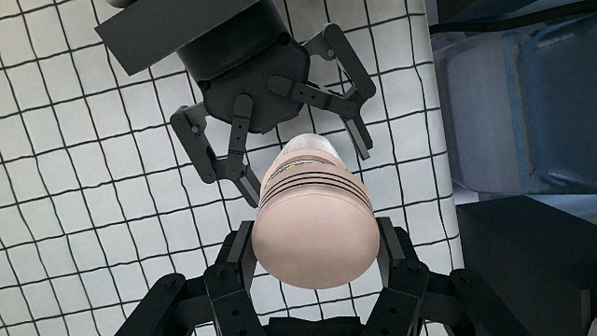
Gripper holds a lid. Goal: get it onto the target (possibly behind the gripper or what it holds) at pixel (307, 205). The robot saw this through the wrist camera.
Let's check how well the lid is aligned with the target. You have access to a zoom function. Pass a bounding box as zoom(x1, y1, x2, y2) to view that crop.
zoom(210, 130, 410, 330)
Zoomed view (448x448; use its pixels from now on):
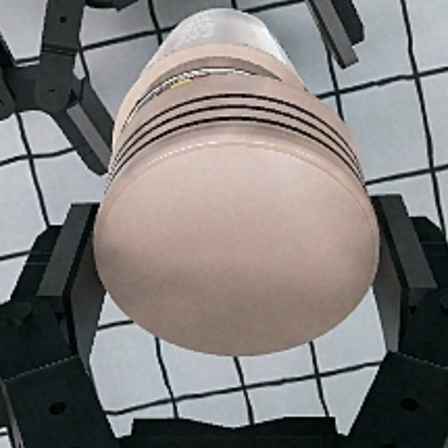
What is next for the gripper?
Tilt the lid's rear end 19 deg nearer to the camera, pivoting on its leading end. Move the lid 4.6 mm to the left. Then push it straight on.
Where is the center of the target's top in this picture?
(217, 169)
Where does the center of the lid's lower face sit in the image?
(235, 185)
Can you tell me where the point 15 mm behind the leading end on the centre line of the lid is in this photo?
(235, 223)
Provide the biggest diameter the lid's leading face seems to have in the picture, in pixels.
254
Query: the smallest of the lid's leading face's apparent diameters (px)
205
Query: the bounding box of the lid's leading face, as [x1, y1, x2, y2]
[109, 74, 363, 279]
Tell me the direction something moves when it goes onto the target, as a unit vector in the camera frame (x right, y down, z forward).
[0.04, -0.17, 0.98]
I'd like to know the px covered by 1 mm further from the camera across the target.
3.6
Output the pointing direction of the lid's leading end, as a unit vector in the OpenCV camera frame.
[0.04, -0.49, 0.87]
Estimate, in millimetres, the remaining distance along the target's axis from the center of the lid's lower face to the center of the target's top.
13.1 mm
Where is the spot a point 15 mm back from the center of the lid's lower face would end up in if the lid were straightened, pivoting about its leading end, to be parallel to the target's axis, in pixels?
(235, 204)
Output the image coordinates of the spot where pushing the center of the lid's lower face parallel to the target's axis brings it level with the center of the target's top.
(234, 170)
